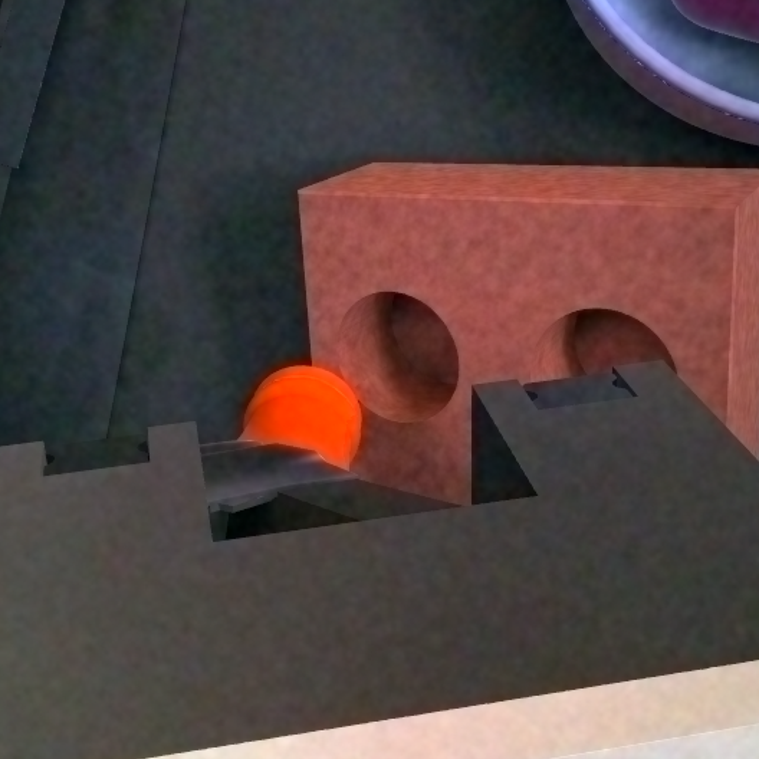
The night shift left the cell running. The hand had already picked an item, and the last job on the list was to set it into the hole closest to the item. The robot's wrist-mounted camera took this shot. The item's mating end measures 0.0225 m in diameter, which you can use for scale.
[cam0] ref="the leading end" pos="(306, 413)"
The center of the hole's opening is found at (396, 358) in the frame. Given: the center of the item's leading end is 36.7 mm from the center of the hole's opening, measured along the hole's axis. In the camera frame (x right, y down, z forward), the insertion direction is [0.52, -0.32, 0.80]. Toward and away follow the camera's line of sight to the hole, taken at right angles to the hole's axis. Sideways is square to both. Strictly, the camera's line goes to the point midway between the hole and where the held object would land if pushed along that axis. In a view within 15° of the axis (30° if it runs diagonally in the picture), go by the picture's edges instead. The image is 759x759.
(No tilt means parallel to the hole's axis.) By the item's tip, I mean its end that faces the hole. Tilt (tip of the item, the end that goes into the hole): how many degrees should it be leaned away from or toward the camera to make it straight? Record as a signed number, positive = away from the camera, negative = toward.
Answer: -14°
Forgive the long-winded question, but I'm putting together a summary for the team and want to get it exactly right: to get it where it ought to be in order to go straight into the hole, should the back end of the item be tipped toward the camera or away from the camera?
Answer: Away
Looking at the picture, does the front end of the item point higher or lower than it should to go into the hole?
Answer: higher
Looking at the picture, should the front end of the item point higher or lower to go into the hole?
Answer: lower
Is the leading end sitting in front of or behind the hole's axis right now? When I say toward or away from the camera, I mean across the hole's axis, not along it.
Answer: in front
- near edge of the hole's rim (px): (446, 325)
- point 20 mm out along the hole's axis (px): (348, 390)
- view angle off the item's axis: 31°
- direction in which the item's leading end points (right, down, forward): [0.15, -0.46, 0.88]
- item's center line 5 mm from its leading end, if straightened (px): (292, 423)
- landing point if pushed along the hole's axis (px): (399, 351)
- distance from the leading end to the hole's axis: 1.8 mm
